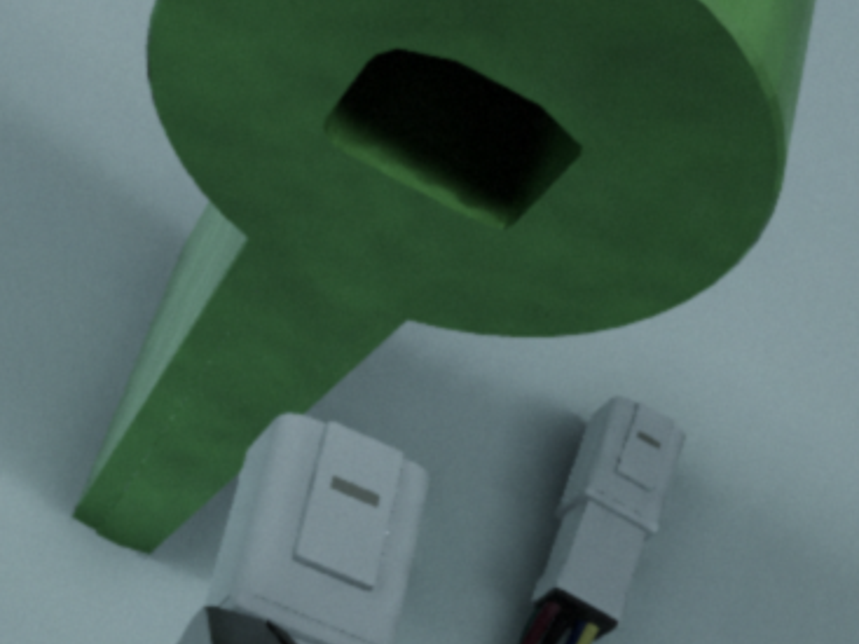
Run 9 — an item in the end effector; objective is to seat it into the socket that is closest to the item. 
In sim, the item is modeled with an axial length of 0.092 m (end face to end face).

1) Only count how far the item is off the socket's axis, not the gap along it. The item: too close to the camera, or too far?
Too far
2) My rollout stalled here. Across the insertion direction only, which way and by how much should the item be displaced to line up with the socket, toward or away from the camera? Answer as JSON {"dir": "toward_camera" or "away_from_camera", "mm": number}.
{"dir": "toward_camera", "mm": 2.0}
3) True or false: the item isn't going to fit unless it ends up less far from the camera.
True
